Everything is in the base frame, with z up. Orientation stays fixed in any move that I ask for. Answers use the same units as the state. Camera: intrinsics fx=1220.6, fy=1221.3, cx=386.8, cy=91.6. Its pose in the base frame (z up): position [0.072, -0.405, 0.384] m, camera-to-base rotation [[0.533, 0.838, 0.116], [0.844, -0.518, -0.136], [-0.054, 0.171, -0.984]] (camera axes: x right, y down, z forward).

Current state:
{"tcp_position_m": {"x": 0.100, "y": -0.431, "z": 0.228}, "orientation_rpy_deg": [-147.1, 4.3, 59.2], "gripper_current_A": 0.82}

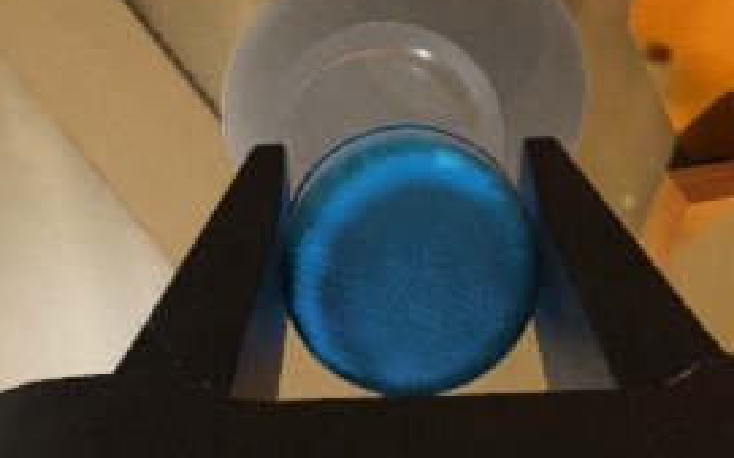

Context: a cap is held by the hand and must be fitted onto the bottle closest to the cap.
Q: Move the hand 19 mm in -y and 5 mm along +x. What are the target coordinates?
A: {"x": 0.105, "y": -0.450, "z": 0.228}

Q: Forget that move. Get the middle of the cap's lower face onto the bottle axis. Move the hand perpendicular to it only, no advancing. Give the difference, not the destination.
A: {"x": -0.012, "y": 0.002, "z": 0.000}

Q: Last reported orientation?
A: [-147.1, 4.3, 59.2]
